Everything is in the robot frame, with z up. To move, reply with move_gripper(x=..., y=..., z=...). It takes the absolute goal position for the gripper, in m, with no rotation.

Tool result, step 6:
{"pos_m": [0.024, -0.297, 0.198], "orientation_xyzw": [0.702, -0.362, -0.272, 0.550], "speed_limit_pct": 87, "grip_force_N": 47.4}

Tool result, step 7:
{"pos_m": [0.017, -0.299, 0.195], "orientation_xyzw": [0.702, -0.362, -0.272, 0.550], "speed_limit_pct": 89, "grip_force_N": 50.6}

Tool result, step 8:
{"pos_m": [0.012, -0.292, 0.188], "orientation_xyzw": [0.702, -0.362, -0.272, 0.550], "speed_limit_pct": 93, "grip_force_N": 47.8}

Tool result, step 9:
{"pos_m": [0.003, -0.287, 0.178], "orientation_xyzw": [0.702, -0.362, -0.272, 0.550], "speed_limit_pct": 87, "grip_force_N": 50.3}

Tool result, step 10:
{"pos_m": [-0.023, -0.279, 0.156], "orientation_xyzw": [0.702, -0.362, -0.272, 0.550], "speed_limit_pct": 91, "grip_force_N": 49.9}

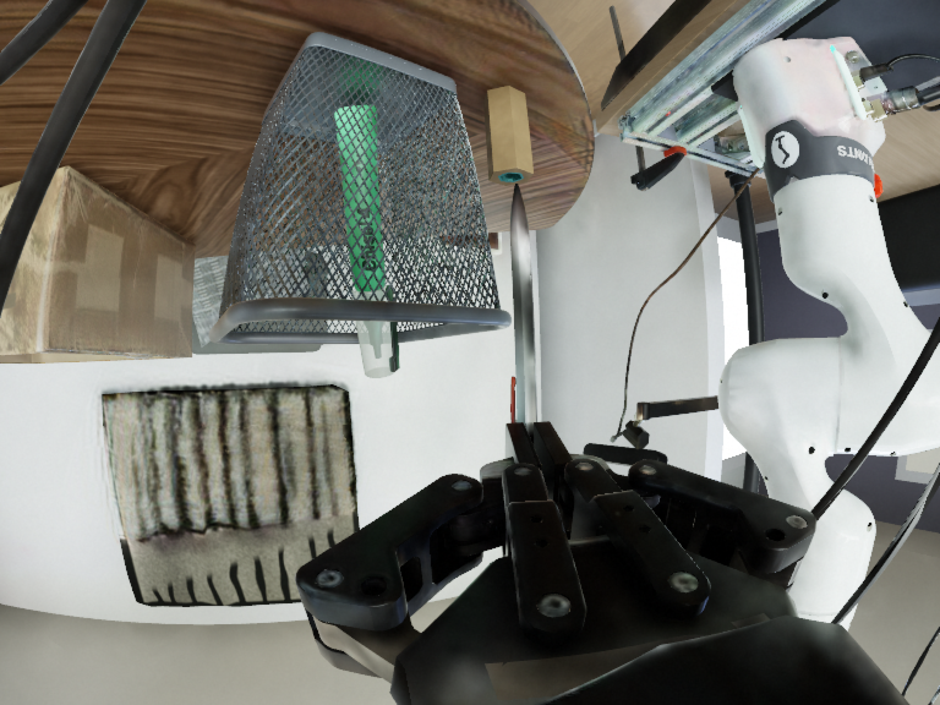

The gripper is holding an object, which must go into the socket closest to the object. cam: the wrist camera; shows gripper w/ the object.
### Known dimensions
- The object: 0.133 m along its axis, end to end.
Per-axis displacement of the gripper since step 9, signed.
[-0.026, 0.008, -0.022]
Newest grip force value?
49.9 N
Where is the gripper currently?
[-0.023, -0.279, 0.156]
